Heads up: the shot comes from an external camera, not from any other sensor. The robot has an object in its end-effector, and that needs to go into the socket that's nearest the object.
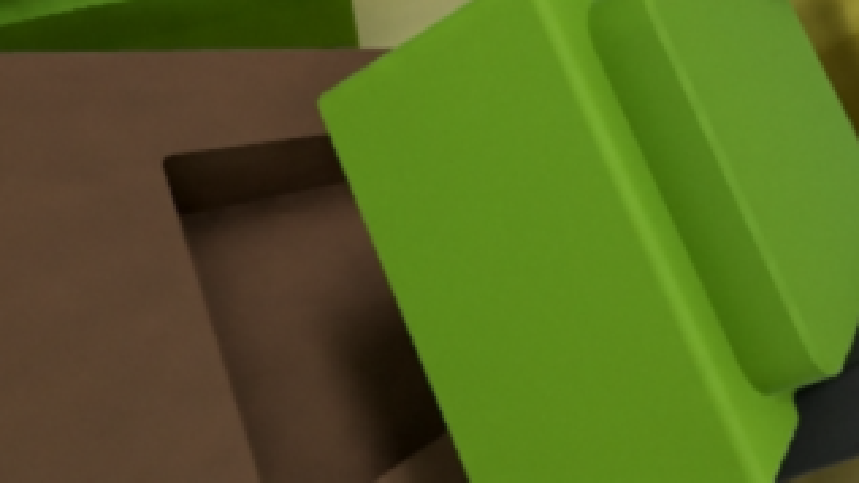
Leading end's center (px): (558, 229)
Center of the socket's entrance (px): (397, 268)
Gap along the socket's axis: 23.1 mm
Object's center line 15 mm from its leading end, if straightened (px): (685, 137)
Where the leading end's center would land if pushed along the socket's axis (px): (396, 347)
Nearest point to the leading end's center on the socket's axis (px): (547, 151)
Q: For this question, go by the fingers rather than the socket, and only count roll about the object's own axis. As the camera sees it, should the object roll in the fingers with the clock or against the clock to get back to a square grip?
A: with the clock
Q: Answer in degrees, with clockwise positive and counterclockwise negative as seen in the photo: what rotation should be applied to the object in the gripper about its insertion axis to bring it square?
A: +6.0°
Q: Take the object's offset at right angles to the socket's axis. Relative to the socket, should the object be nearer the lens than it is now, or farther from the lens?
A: Farther
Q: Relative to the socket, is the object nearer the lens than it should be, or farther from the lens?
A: Nearer
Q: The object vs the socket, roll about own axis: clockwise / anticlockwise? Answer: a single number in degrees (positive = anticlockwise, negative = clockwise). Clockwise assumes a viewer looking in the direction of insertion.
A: +7.5
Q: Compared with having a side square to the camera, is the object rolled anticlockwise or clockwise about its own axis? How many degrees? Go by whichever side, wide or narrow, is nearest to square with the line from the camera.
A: 5.2° anticlockwise
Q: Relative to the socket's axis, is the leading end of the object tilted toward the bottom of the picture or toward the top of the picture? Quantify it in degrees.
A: 9.2° up
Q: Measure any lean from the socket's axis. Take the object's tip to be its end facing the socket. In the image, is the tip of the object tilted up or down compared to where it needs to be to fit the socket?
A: up
